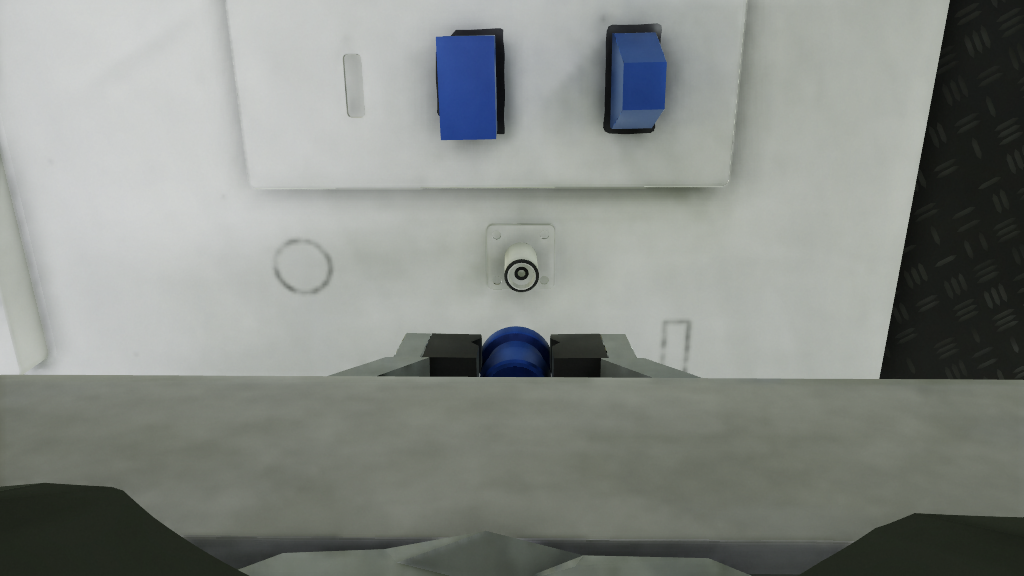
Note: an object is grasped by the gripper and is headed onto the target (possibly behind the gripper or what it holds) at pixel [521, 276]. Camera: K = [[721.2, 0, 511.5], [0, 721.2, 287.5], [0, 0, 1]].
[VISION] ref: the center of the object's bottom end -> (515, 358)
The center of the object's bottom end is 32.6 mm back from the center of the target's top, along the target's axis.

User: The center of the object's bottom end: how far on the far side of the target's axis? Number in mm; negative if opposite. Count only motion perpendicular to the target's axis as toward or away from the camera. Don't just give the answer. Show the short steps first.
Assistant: Leading end at (515, 358), target at (521, 276)
Gap along the axis ≈ 32.6 mm
Pushed straight on, it lands at (514, 301)
Its miss has a component of 24.9 px away from the camera
Scale that way ≈ 3.88 px/mm
Offset = 24.9 / 3.88 = 6.4 mm
Answer: 6.4
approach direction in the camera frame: [-0.01, -0.34, 0.94]
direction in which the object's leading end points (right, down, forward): [0.01, -0.33, 0.94]
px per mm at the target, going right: 4.2
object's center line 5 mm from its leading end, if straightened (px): (516, 369)
